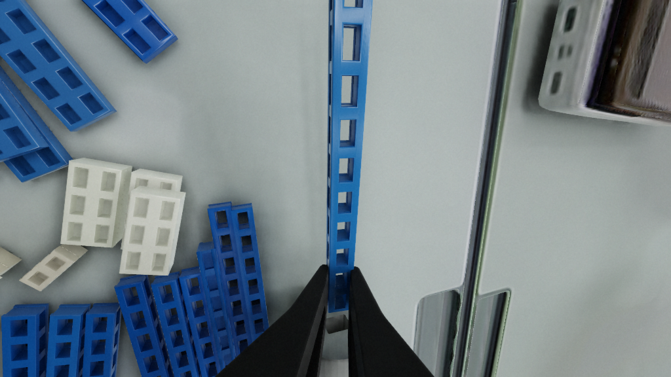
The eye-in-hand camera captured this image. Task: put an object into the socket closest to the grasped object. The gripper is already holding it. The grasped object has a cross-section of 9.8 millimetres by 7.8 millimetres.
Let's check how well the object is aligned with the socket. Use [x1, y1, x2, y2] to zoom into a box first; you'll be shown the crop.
[240, 217, 400, 377]
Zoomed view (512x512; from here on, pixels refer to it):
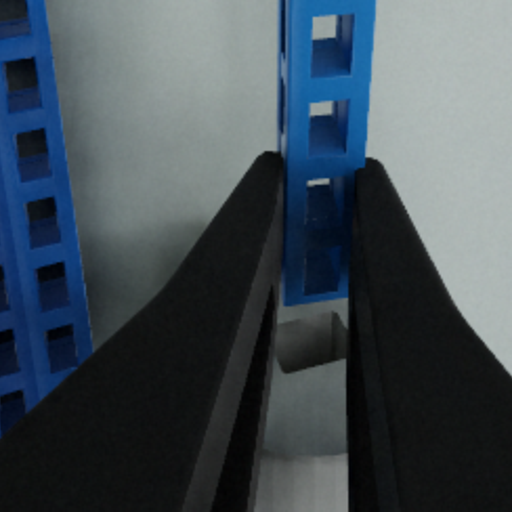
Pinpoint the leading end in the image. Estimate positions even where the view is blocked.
[314, 278]
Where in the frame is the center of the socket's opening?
[311, 340]
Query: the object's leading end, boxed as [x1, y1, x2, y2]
[274, 251, 356, 308]
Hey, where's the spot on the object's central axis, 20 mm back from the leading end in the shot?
[319, 166]
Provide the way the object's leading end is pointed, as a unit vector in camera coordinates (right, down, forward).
[-0.02, 0.90, 0.44]
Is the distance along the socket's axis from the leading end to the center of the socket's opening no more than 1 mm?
No
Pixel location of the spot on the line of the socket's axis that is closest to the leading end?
[312, 264]
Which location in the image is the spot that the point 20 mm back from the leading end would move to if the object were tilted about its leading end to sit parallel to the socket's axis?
[318, 144]
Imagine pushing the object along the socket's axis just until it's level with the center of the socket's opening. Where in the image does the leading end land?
[312, 356]
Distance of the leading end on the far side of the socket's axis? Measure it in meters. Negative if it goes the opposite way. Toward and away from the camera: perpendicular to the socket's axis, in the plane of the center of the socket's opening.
-0.0030
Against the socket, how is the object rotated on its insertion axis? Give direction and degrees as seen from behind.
Clockwise 9°
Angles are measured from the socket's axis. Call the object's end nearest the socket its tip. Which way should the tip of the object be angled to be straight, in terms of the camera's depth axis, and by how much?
Toward the camera, 13°
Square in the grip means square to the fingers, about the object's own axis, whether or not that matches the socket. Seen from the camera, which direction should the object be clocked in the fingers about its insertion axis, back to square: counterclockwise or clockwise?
clockwise
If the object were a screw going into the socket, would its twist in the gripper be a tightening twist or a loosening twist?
It would be a loosening twist of 14 degrees.
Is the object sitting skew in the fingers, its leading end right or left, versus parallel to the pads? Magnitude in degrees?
0°
